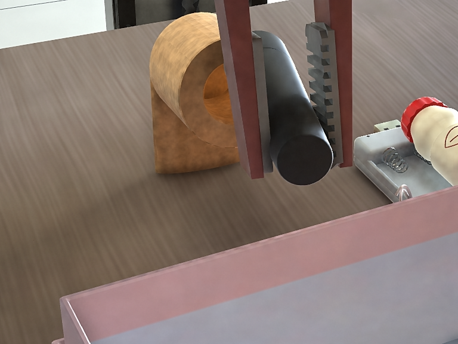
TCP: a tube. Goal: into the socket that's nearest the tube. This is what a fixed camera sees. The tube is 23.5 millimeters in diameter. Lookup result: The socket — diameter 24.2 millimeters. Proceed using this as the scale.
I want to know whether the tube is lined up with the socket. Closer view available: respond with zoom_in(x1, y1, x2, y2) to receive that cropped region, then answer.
zoom_in(130, 0, 370, 240)
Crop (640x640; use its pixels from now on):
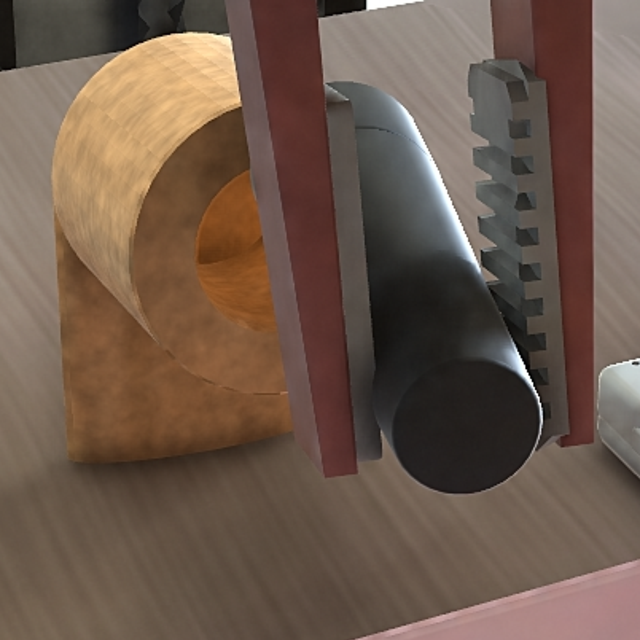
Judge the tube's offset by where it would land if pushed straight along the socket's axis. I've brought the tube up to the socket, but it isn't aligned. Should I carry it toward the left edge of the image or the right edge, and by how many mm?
The left edge, 5 mm
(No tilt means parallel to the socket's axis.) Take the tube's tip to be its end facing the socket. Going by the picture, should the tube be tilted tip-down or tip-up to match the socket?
tip-down
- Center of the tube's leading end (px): (336, 163)
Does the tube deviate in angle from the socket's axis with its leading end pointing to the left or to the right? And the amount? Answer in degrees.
8° right
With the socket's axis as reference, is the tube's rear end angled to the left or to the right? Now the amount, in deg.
8° left
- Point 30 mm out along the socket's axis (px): (347, 304)
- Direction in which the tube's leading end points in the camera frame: [-0.15, -0.43, 0.89]
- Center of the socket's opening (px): (280, 247)
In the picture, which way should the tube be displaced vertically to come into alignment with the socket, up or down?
Down
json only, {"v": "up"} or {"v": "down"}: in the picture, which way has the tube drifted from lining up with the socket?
{"v": "up"}
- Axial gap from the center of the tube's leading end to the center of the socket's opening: 9 mm
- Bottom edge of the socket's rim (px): (279, 332)
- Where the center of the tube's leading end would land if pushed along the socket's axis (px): (315, 148)
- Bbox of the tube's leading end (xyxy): [249, 79, 421, 244]
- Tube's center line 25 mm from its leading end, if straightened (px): (396, 205)
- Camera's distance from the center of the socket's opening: 40.2 cm
